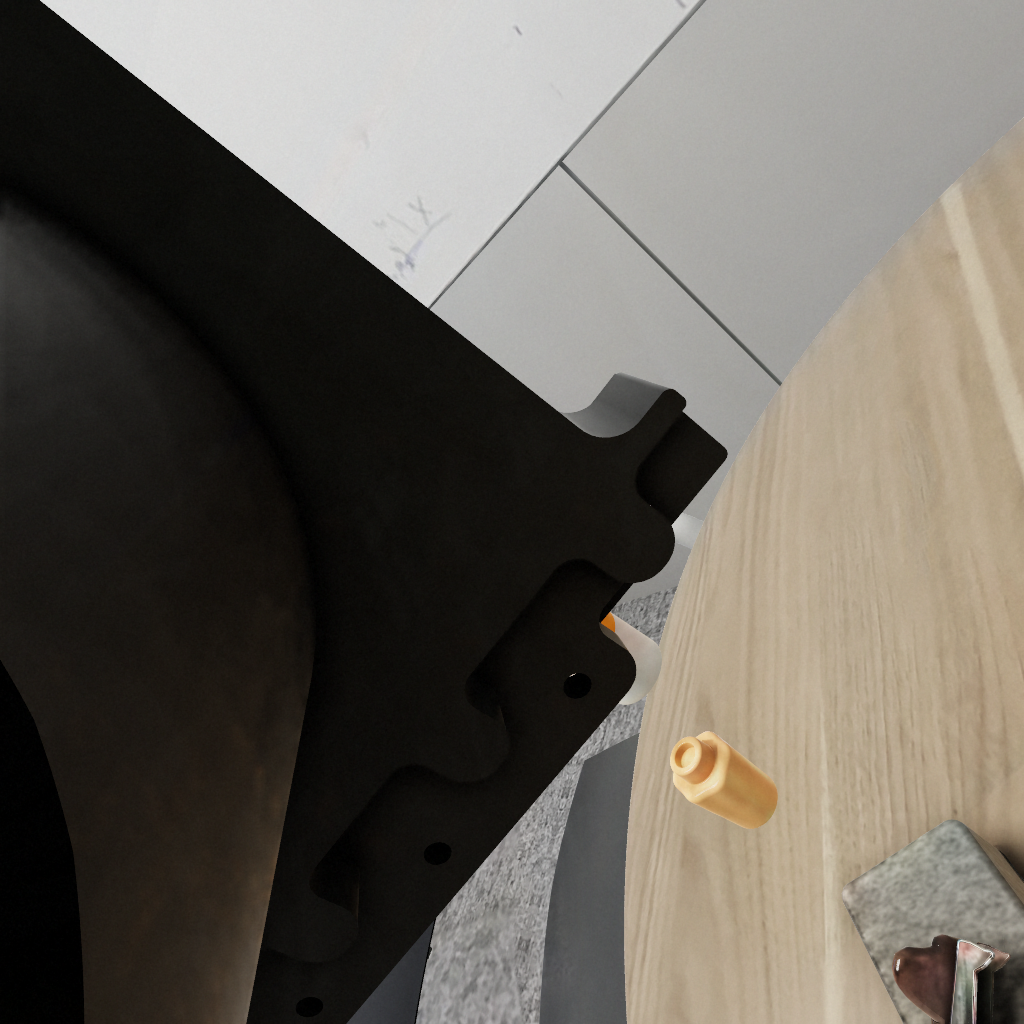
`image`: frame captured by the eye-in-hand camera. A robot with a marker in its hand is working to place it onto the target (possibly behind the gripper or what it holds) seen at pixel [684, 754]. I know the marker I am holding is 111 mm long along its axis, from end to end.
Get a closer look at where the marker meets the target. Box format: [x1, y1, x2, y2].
[550, 610, 770, 830]
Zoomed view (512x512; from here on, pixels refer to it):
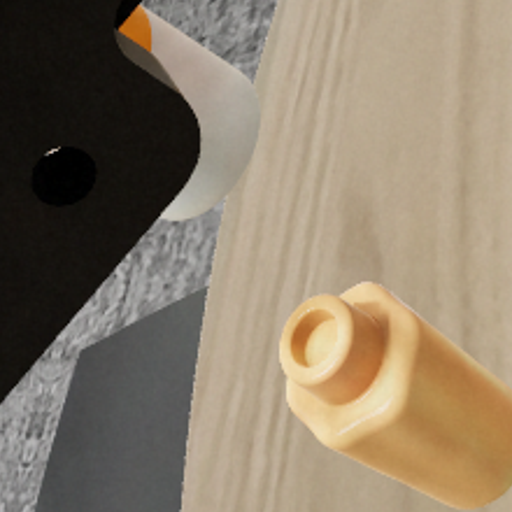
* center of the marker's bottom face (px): [198, 143]
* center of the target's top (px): [313, 336]
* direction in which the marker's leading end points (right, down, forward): [0.75, 0.52, 0.40]
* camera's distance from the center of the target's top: 19.9 cm
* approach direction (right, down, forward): [0.76, 0.56, 0.34]
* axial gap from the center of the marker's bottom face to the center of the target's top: 29.9 mm
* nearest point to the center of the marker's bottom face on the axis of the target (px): [126, 214]
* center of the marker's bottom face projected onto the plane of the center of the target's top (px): [383, 271]

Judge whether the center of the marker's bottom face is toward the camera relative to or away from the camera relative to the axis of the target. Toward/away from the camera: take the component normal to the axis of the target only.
toward

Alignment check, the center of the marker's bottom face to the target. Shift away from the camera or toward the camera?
away

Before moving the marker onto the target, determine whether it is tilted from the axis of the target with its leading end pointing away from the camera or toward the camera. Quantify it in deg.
3° away

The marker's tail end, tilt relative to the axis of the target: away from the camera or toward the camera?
toward

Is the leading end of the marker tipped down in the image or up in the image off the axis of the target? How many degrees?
2° up
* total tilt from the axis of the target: 4°
